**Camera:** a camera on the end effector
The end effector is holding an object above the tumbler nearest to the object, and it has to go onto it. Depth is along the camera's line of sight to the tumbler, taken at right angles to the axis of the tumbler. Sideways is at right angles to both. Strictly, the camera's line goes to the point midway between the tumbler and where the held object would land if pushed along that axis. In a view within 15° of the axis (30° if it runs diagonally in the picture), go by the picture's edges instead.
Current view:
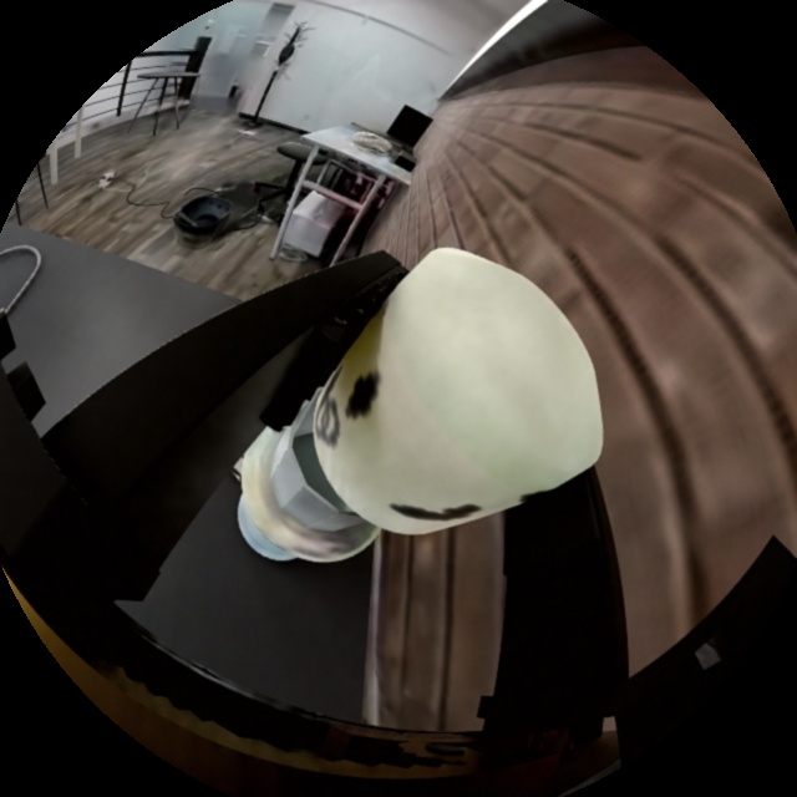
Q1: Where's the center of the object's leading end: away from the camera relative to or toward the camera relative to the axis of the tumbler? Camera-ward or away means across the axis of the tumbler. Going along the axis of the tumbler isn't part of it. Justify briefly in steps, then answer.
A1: Leading end at [407, 437], tumbler at [360, 445]
Gap along the axis ≈ 23.1 mm
Pushed straight on, it lands at [376, 459]
Its miss has a component of 4.3 px away from the camera
Scale that way ≈ 2.1 px/mm
Offset = 4.3 / 2.1 = 2.0 mm
Answer: Away
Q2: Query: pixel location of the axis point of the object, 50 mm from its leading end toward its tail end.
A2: [519, 352]
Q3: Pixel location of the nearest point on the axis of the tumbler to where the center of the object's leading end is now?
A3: [388, 421]
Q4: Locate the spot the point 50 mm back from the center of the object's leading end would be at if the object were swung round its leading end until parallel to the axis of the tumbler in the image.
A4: [520, 353]
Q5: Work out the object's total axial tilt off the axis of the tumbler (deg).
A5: 1°
